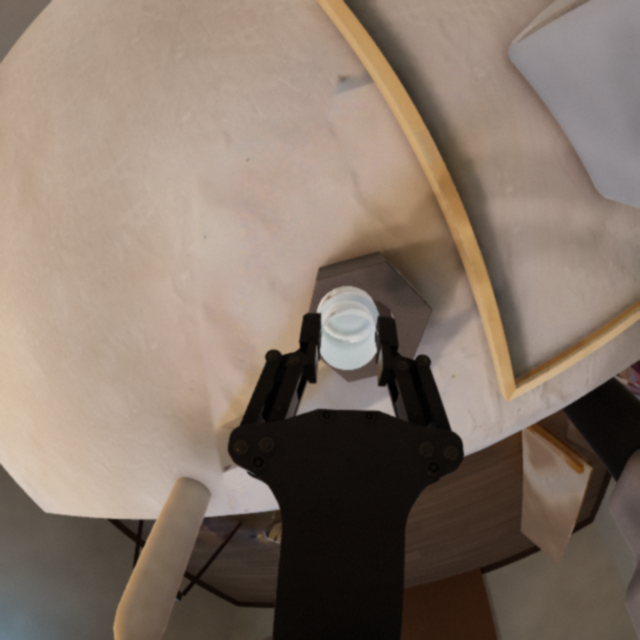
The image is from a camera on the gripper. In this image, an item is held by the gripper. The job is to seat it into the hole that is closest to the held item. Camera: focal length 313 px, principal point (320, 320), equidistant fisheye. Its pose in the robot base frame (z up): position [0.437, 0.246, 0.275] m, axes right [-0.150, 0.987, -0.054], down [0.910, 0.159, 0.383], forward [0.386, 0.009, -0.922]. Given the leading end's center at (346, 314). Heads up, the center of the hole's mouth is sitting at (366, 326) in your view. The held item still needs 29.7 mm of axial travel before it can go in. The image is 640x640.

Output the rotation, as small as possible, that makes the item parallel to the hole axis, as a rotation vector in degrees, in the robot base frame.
[-1, 3, 0]
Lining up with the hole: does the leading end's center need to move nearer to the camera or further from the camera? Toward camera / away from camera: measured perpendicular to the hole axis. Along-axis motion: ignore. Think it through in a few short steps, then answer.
Leading end at (346, 314), hole at (366, 326)
Gap along the axis ≈ 29.7 mm
Pushed straight in, it lands at (345, 299)
Its miss has a component of 30.2 px nearer to the camera
Scale that way ≈ 1.28 px/mm
Offset = 30.2 / 1.28 = 23.6 mm
Final answer: further
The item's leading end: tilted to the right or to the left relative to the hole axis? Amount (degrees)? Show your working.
Leading end at (346, 314)
30 mm back along its center line: (347, 332)
If it were straight, that would be at (347, 335)
The difference has a component of 0.0 px to the left
At about 1.86 px/mm, that's 0.0 / 1.86 = 0.0 mm
Its rear end leans asin(0.0 / 30) = 0° that way
Final answer: 0 degrees
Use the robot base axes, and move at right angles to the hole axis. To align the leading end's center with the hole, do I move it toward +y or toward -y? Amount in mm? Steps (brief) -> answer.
Move to the right ≈ 12.3 mm, along [-0.32, 0.95, 0.00]
Move further from the camera ≈ 23.6 mm, along [0.95, 0.32, 0.00]
y: 12.3 × 0.95 + 23.6 × 0.32 = 19.2 mm
Final answer: +y, 19.2 mm
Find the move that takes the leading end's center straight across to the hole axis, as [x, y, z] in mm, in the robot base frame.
[18.3, 19.2, 0.0]
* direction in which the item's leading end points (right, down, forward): [0.06, -0.33, 0.94]
